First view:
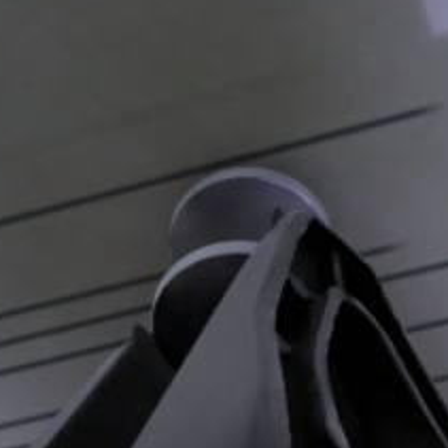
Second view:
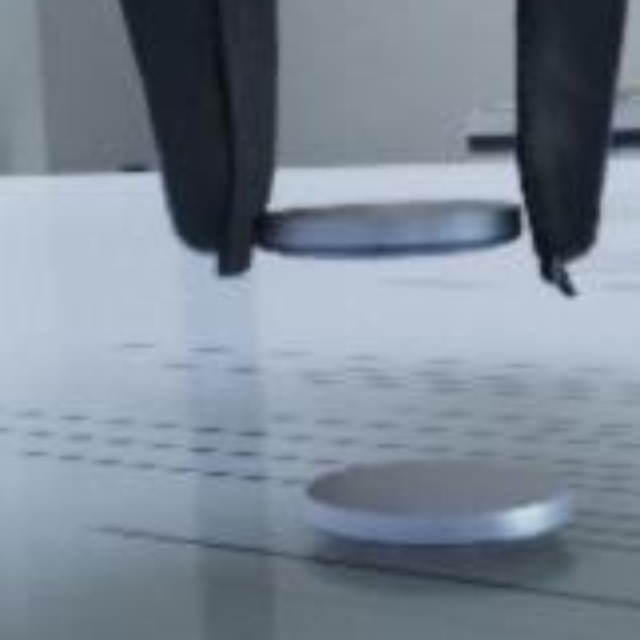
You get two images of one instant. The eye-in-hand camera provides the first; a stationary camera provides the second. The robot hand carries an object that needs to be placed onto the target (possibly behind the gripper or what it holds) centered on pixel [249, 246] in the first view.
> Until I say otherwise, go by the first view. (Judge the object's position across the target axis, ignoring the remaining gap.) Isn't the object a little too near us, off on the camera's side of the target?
Yes
